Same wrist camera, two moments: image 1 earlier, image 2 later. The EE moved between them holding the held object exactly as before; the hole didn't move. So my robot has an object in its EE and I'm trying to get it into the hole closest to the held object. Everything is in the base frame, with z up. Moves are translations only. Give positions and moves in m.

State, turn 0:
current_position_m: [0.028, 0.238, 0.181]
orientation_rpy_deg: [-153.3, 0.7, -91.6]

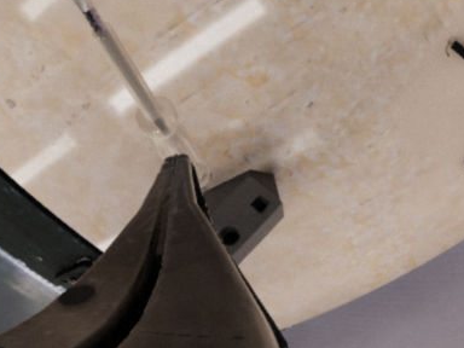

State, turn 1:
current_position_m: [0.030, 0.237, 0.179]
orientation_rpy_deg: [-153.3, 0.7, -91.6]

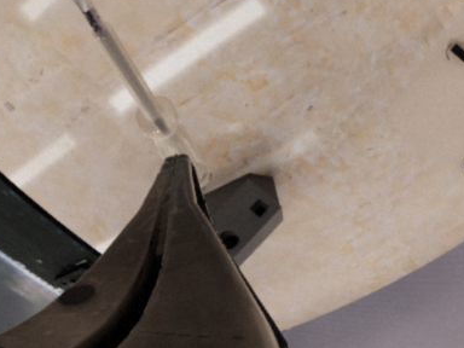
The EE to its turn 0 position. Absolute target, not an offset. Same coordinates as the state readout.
[0.028, 0.238, 0.181]
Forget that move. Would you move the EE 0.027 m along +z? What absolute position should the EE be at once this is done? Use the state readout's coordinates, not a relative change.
[0.030, 0.237, 0.206]
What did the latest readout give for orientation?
[-153.3, 0.7, -91.6]
